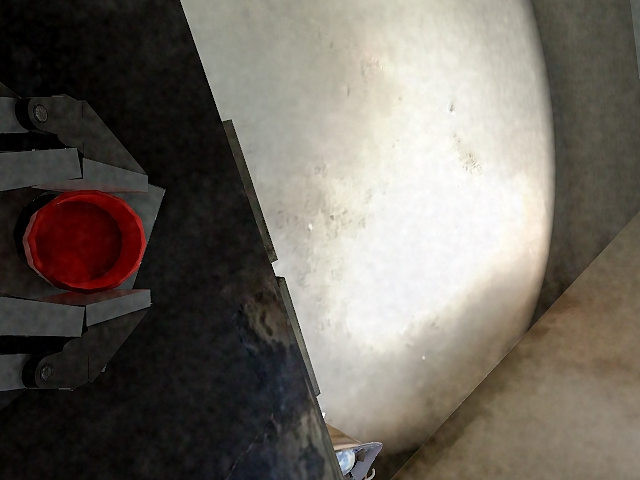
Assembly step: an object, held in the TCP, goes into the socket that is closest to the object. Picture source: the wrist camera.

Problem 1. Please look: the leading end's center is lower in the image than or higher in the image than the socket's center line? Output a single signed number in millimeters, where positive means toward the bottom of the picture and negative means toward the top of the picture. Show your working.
Leading end at [78, 242], socket at [71, 235]
Gap along the axis ≈ 2.7 mm
Pushed straight in, it lands at [76, 242]
Its miss has a component of 6.6 px toward the bottom of the picture
Scale that way ≈ 2.54 px/mm
Offset = 6.6 / 2.54 = 2.6 mm
=> 2.6

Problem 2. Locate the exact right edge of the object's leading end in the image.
[127, 242]

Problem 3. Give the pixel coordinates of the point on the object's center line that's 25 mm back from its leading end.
[90, 242]

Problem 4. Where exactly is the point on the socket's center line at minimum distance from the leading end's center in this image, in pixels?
[72, 235]
